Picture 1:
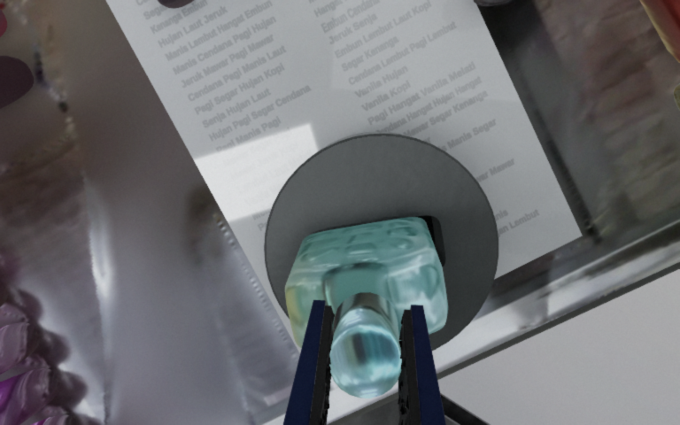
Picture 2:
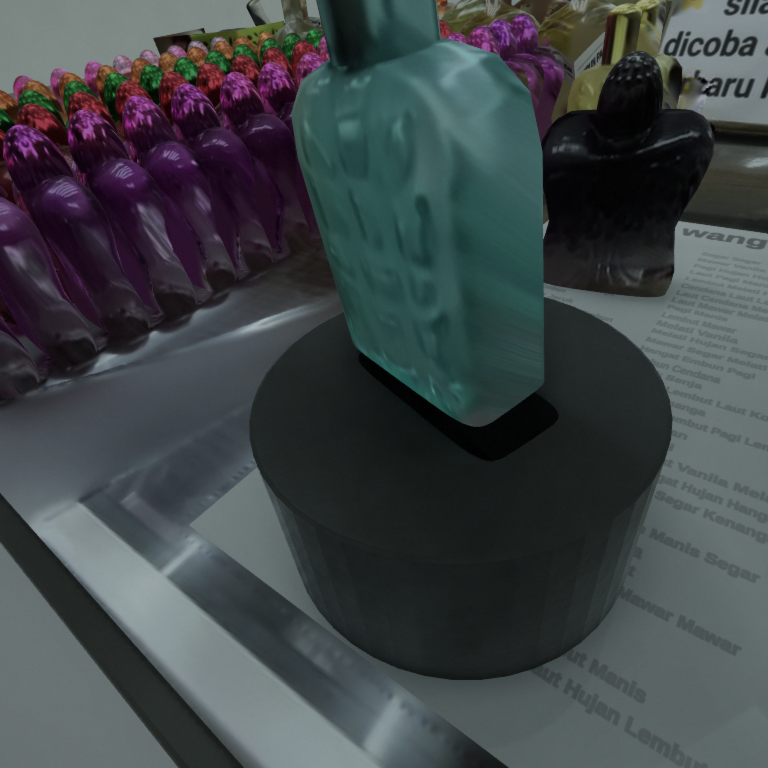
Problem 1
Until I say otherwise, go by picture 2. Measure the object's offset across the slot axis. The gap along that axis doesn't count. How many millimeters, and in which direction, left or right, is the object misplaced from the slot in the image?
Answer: 2 mm, left

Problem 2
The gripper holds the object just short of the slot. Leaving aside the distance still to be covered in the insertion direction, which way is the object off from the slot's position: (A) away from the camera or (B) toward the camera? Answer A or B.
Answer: A

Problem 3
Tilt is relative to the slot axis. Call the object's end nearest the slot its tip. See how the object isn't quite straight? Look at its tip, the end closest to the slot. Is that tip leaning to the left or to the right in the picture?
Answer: Right

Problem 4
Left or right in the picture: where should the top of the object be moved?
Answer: Right

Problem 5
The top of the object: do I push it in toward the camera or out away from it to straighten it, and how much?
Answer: Out away from the camera, 2 degrees
